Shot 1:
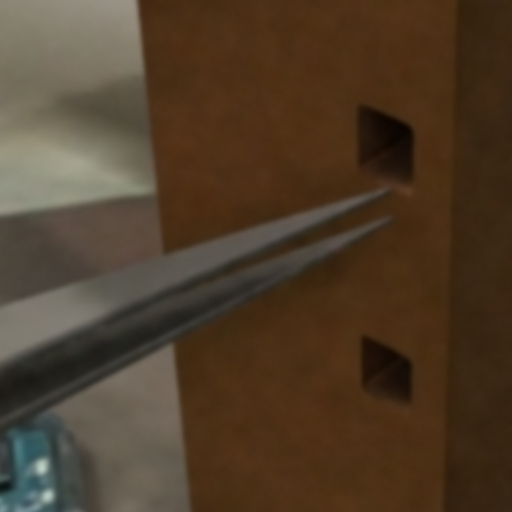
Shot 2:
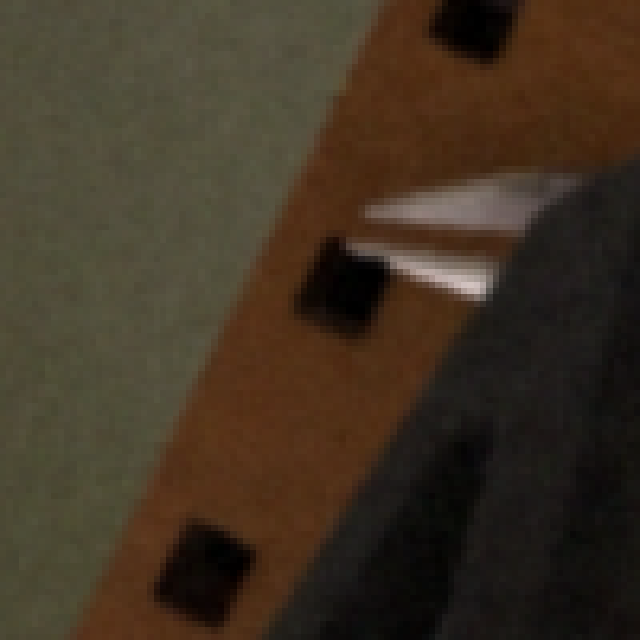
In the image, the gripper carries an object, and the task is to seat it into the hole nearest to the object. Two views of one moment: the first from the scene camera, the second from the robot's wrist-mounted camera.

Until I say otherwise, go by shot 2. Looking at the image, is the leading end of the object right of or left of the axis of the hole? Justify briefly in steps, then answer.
Leading end at [355, 229], hole at [342, 288]
Gap along the axis ≈ 0.6 mm
Pushed straight in, it lands at [356, 229]
Its miss has a component of 12.5 px right
Scale that way ≈ 12.53 px/mm
Offset = 12.5 / 12.53 = 1.0 mm
Answer: Right
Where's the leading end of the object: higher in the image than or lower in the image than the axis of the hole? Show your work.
Leading end at [355, 229], hole at [342, 288]
Gap along the axis ≈ 0.6 mm
Pushed straight in, it lands at [356, 229]
Its miss has a component of 59.2 px up in the image
Scale that way ≈ 12.63 px/mm
Offset = 59.2 / 12.63 = 4.7 mm
Answer: Higher
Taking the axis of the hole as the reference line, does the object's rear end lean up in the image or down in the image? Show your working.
Leading end at [355, 229]
30 mm back along its center line: [488, 243]
If it were straight, that would be at [308, 222]
The difference has a component of 20.7 px down in the image
At about 15.45 px/mm, that's 20.7 / 15.45 = 1.3 mm
Its rear end leans asin(1.3 / 30) = 2° that way, so its leading end points up in the image
Answer: Down
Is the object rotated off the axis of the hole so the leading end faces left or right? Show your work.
Leading end at [355, 229]
30 mm back along its center line: [488, 243]
If it were straight, that would be at [308, 222]
The difference has a component of 177.6 px right
At about 15.35 px/mm, that's 177.6 / 15.35 = 11.6 mm
Its rear end leans asin(11.6 / 30) = 23° that way, so its leading end points left
Answer: Left
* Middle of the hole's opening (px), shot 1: [385, 150]
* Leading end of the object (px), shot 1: [390, 204]
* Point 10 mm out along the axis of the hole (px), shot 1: [305, 201]
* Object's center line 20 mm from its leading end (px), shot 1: [176, 294]
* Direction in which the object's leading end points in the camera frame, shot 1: [0.87, -0.38, 0.32]
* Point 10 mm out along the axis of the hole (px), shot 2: [328, 290]
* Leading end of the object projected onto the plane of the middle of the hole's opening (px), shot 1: [395, 201]
